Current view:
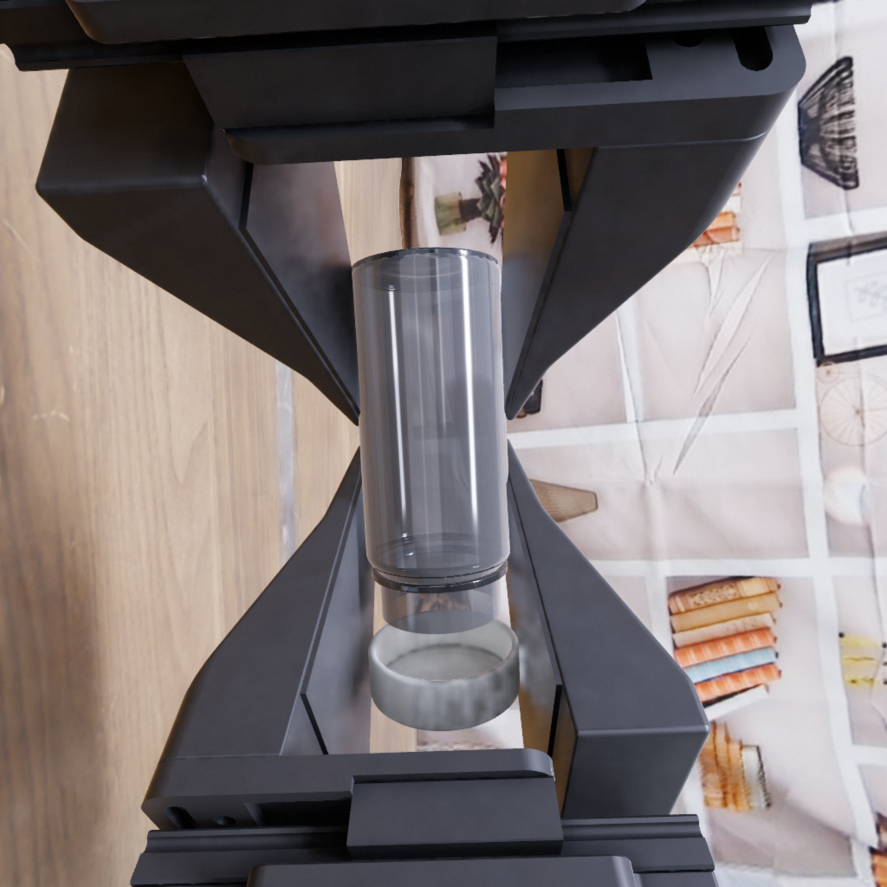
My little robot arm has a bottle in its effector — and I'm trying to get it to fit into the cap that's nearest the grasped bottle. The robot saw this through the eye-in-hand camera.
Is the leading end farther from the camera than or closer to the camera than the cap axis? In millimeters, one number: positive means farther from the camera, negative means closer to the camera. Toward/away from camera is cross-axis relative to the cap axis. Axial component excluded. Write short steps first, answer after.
Leading end at x=441, y=608, cap at x=443, y=640
Gap along the axis ≈ 3.6 mm
Pushed straight in, it lands at x=442, y=622
Its miss has a component of 18.8 px farther from the camera
Scale that way ≈ 1.93 px/mm
Offset = 18.8 / 1.93 = 9.7 mm
Final answer: 9.7

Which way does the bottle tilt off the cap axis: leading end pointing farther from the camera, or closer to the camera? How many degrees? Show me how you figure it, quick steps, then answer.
If it were straight, the bottle would be seen about 65° from end-on
It's seen about 69° from end-on
Its rear end leans 69 - 65 = 4° farther from the camera, so its leading end points closer to the camera
Final answer: 4° closer

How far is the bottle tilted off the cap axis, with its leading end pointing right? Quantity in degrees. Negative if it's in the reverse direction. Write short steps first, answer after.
Leading end at x=441, y=608
50 mm back along its center line: x=432, y=412
If it were straight, that would be at x=433, y=412
The difference has a component of 1.4 px left
At about 4.09 px/mm, that's 1.4 / 4.09 = 0.3 mm
Its rear end leans asin(0.3 / 50) = 0° that way
Final answer: 0
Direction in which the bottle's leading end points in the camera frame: [0.05, 1.00, 0.08]
